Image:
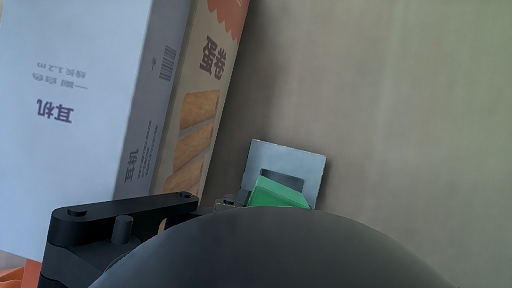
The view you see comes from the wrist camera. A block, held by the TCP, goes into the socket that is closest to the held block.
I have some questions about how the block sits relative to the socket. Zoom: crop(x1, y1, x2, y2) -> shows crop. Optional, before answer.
crop(200, 130, 330, 260)
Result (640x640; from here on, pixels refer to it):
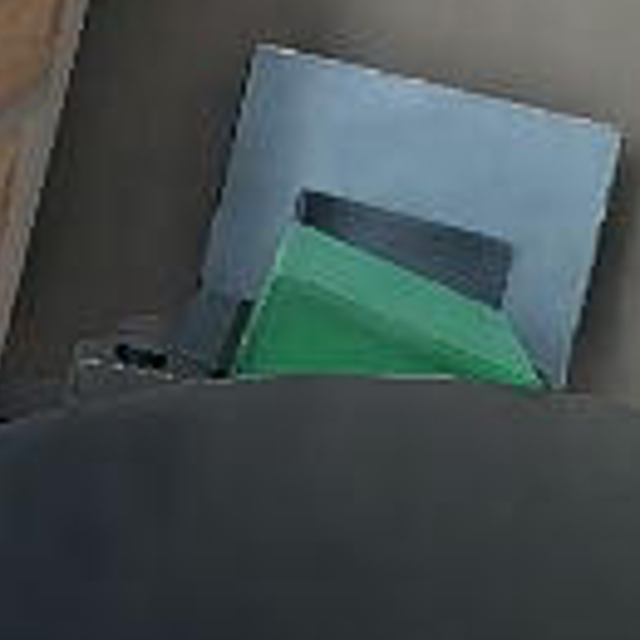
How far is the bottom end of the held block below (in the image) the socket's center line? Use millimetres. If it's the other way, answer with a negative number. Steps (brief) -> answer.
Leading end at [335, 411], socket at [372, 360]
Gap along the axis ≈ 19.0 mm
Pushed straight in, it lands at [354, 378]
Its miss has a component of 18.3 px down in the image
Scale that way ≈ 7.49 px/mm
Offset = 18.3 / 7.49 = 2.4 mm
Answer: 2.4
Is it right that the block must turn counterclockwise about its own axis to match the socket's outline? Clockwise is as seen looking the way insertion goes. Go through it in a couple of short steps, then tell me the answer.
Across its leading end, its midline runs from [228, 365] to [442, 457]
Matched to the socket, that would run from [222, 384] to [449, 438]
So it's rolled about 10° clockwise
Answer: Yes
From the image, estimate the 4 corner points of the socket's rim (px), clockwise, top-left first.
[300, 187], [516, 241], [446, 536], [233, 475]
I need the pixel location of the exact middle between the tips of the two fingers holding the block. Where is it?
[349, 427]
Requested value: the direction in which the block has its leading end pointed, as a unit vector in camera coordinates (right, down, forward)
[0.04, -0.03, 1.00]
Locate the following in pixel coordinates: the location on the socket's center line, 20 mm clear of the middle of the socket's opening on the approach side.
[354, 394]
